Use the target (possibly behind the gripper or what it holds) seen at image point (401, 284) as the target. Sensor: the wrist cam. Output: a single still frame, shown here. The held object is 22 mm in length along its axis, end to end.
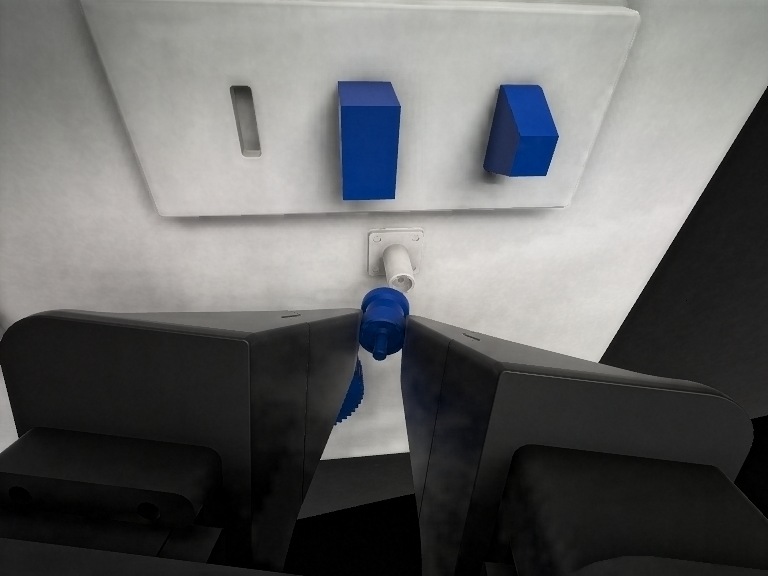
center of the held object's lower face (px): (385, 306)
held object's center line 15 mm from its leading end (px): (381, 339)
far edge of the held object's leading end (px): (388, 324)
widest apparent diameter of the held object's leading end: 48 px
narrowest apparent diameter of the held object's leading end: 38 px
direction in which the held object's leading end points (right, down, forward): [0.08, -0.56, 0.83]
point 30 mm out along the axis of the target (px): (419, 364)
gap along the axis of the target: 5 mm
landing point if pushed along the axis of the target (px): (383, 294)

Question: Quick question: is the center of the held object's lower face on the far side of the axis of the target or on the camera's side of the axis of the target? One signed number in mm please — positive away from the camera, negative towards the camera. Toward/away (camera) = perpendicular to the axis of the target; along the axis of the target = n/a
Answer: 3

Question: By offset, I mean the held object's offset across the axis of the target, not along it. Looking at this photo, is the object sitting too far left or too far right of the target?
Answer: It's sitting too far left.

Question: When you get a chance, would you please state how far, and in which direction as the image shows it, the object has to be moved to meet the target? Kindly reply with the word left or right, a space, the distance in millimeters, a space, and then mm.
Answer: right 6 mm

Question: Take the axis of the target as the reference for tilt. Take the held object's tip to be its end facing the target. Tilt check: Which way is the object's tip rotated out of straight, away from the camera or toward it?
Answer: The tip is rotated 10° away from the camera.

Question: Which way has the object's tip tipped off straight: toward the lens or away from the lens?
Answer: Away from the lens, by 10°.

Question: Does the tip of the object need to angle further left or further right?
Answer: Further left

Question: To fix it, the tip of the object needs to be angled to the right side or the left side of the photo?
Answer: It needs to be angled to the left side.
